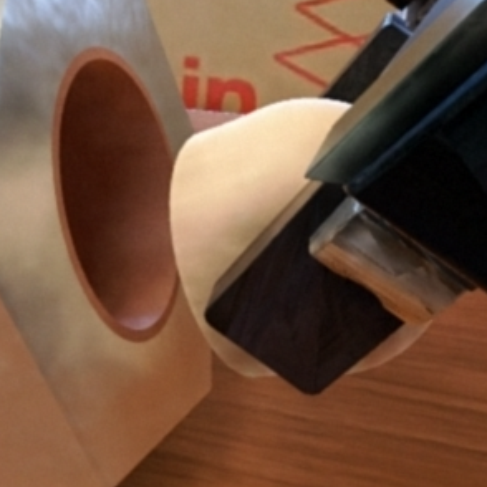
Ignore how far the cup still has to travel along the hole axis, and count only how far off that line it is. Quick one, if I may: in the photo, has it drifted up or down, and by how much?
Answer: Down, 14 mm
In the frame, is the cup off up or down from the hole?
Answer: down
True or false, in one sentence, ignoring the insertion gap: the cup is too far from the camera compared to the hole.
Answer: True, it is too far from the camera.
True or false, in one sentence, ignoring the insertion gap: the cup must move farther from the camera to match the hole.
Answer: False, it must not move farther from the camera.
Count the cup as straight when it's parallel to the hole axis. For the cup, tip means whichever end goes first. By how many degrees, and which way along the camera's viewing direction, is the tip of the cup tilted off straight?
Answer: 7.4° away from the camera
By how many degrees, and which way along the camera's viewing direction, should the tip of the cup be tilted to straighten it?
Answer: 7.4° toward the camera
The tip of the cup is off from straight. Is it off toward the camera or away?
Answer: away
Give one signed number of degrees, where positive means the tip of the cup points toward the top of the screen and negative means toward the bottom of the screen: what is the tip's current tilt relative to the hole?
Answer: -4.6
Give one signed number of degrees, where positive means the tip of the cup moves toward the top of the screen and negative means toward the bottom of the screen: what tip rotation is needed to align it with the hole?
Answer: 4.6
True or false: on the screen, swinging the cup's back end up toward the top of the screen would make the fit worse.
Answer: True
